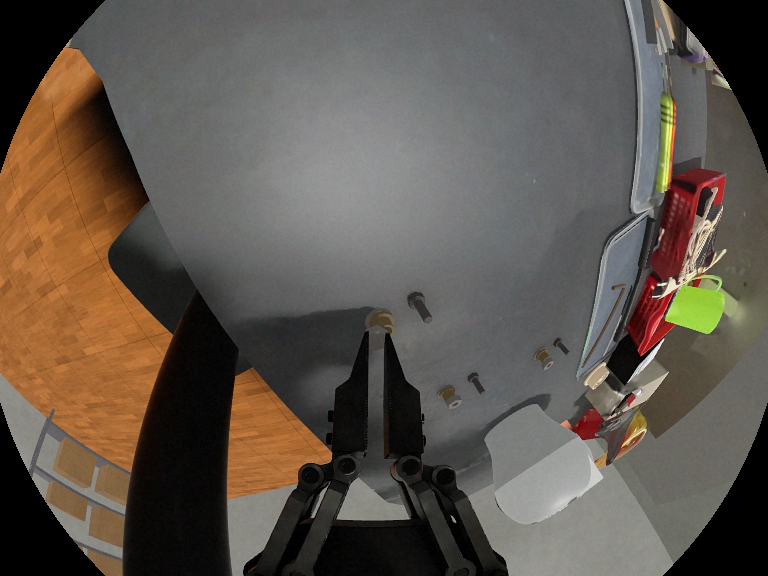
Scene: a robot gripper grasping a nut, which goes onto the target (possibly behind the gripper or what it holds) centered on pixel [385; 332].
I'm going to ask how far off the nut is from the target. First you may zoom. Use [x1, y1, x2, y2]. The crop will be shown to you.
[330, 280, 430, 380]
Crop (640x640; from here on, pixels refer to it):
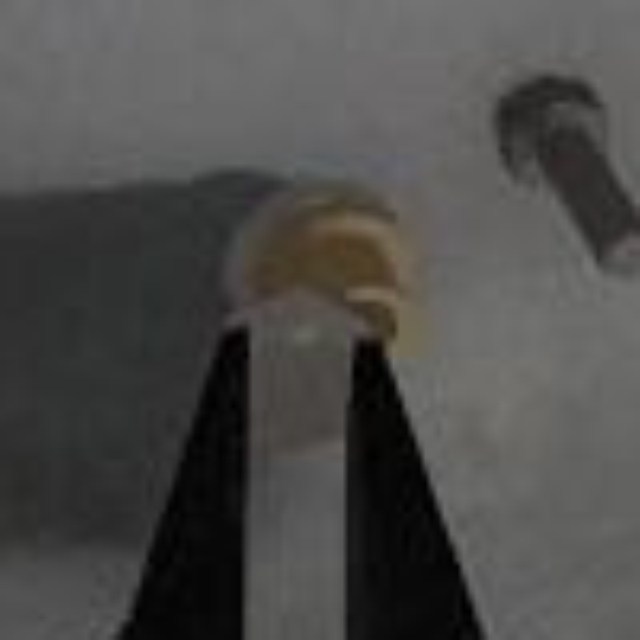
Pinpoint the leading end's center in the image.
(296, 352)
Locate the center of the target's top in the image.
(356, 332)
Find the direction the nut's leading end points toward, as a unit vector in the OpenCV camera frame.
[-0.04, -0.48, 0.88]
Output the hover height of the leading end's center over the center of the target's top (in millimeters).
2.9 mm
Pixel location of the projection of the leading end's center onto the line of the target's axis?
(366, 356)
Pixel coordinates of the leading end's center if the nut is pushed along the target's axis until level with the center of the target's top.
(287, 328)
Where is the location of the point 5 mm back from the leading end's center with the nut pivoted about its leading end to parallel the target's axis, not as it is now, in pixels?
(312, 394)
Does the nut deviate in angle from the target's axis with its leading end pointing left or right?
Right
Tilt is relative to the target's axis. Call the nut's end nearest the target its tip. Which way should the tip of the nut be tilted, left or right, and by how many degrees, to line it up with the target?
Left, 11.3 degrees
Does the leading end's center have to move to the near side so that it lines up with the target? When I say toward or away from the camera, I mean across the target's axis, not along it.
No
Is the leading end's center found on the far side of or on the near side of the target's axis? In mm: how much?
Near side, 3.3 mm
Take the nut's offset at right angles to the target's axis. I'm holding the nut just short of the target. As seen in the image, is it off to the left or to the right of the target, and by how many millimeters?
To the left, 5.1 mm
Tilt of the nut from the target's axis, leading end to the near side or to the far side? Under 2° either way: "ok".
Far side
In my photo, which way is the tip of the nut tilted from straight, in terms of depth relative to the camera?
Away from the camera
